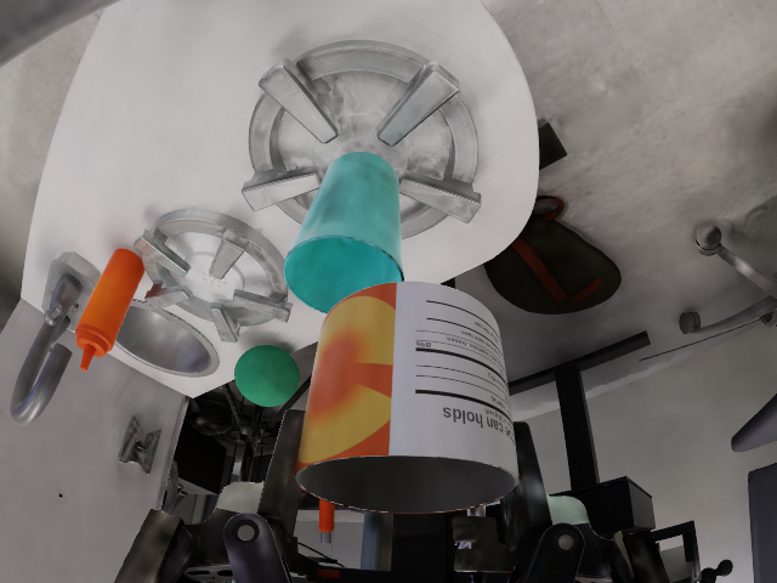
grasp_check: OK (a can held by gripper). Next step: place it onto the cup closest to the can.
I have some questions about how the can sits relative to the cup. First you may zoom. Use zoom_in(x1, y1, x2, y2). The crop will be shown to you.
zoom_in(200, 110, 620, 530)
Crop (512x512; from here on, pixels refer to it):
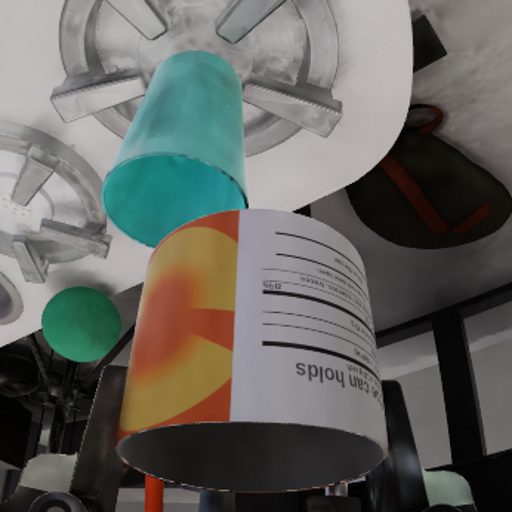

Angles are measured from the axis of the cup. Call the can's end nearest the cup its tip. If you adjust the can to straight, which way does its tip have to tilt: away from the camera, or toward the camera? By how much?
Toward the camera, 4 degrees

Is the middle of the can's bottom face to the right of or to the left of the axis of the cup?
right

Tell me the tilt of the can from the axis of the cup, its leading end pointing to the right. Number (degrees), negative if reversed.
0
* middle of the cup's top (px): (173, 209)
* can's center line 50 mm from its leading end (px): (252, 447)
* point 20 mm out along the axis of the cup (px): (164, 259)
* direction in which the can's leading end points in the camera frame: [0.05, -0.72, 0.69]
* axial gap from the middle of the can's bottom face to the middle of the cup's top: 24 mm
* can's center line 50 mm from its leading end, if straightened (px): (248, 450)
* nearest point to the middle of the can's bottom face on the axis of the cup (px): (163, 270)
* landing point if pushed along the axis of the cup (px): (257, 222)
